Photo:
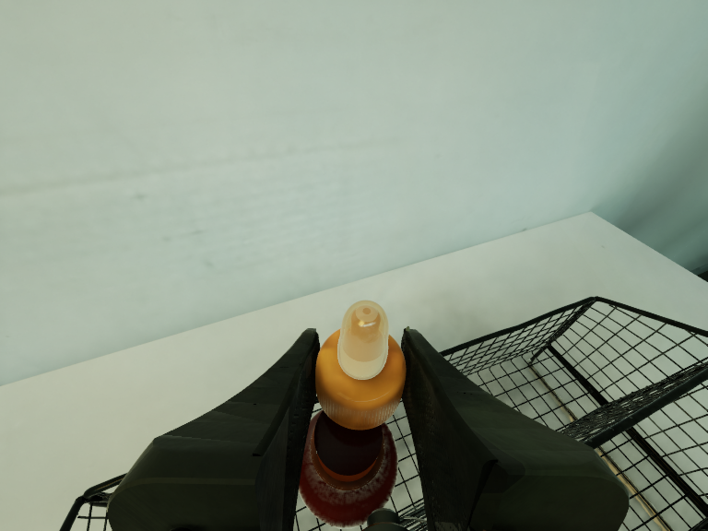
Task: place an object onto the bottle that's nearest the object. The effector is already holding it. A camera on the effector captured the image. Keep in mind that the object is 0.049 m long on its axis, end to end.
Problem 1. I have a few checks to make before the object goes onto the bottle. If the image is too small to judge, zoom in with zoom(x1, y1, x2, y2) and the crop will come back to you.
zoom(210, 221, 520, 531)
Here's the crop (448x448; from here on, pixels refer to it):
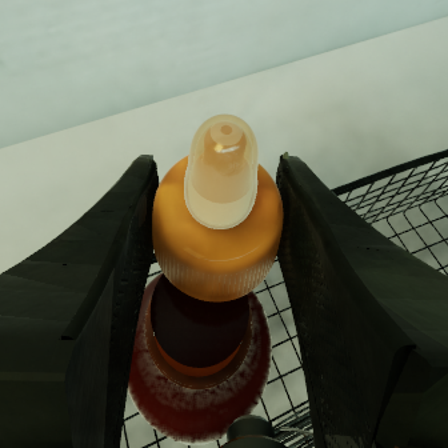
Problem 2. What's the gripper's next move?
Move the object 3 mm left and 16 mm towards the camera. Then push it straight on.
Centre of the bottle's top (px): (199,306)
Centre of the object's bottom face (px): (215,233)
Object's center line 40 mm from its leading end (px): (221,148)
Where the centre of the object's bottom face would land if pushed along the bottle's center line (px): (214,242)
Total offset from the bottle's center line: 16 mm
